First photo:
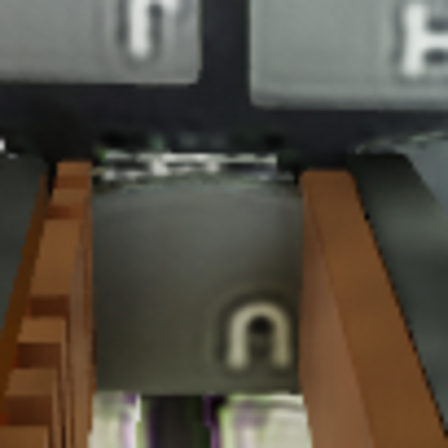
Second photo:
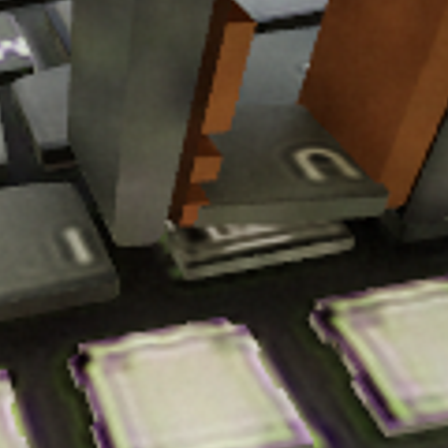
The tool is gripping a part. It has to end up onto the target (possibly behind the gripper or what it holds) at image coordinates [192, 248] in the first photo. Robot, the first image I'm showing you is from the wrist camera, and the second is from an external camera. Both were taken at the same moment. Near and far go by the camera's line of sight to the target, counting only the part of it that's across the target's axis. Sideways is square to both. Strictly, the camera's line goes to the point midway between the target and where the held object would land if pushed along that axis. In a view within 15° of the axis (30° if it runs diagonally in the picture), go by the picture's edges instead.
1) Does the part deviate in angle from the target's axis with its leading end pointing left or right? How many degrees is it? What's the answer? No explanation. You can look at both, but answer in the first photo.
left, 7°
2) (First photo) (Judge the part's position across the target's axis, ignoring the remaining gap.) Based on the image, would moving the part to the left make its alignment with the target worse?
No
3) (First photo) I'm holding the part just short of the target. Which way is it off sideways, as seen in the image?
Right.
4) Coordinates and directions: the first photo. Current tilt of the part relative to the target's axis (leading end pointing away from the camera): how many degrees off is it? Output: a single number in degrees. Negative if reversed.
3
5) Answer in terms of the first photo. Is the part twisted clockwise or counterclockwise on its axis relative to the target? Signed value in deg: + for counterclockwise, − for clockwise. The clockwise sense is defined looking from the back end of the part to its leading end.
-2
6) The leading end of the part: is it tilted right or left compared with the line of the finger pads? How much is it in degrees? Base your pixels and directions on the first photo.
Unclear from this view: probably between 27° left and 6° right. A closer look or another angle would help.
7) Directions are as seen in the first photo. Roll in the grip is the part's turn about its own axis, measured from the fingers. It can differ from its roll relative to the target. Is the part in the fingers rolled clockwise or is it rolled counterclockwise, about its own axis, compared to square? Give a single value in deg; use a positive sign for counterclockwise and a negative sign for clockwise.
-1
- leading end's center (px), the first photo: (196,278)
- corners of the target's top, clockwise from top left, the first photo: (90,158), (293,164), (291,335), (99,326)
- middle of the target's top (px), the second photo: (238,206)
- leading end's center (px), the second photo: (251,169)
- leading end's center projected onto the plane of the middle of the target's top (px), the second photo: (246,205)
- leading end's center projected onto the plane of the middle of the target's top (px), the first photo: (201,249)
